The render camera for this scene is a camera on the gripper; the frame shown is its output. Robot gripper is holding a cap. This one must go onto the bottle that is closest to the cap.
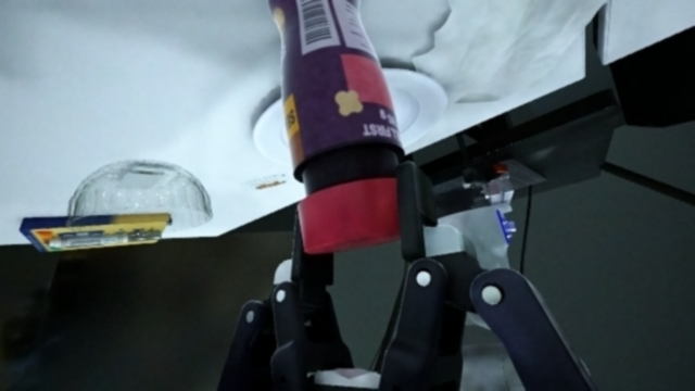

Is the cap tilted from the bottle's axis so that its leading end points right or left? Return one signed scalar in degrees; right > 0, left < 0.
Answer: 1

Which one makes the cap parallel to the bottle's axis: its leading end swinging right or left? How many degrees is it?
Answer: Left, 1°

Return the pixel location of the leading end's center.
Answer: (354, 197)

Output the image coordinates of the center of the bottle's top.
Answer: (354, 191)

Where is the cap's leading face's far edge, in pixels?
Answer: (357, 208)

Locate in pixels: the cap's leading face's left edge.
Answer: (299, 208)

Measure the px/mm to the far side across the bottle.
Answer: 0.6

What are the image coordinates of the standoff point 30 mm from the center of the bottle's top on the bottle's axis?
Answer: (369, 261)

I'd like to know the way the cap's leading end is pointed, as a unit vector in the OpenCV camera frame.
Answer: [-0.18, -0.95, 0.24]

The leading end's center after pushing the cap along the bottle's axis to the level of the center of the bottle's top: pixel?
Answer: (353, 192)

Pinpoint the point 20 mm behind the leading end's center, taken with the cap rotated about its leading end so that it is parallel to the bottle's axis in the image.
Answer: (364, 243)

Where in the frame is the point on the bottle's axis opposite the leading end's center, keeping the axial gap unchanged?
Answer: (355, 197)

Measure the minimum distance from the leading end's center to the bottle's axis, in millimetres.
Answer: 0.5 mm
